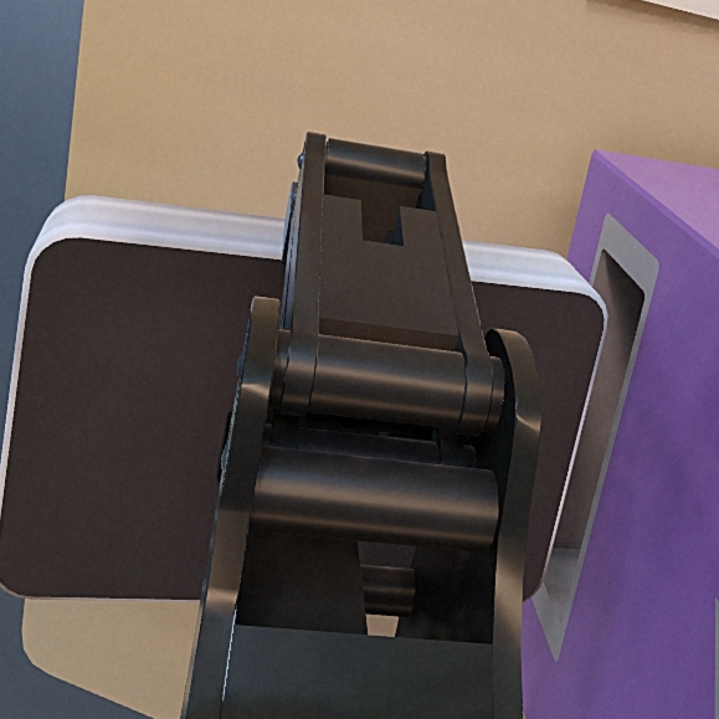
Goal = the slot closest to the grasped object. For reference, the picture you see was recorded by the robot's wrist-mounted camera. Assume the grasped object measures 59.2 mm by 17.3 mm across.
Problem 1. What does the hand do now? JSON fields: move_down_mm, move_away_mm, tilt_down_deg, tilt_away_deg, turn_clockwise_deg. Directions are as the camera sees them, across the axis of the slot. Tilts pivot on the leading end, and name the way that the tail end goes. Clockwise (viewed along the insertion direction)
{"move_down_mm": 0.0, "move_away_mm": 7.9, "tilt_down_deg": -1, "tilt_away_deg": 2, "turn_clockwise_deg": 0}
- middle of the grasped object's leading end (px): [560, 429]
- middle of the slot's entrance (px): [582, 431]
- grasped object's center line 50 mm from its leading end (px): [272, 409]
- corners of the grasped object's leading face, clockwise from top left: [577, 266], [615, 306], [542, 599], [513, 535]
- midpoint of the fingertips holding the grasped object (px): [309, 416]
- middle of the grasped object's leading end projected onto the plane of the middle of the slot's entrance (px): [599, 433]
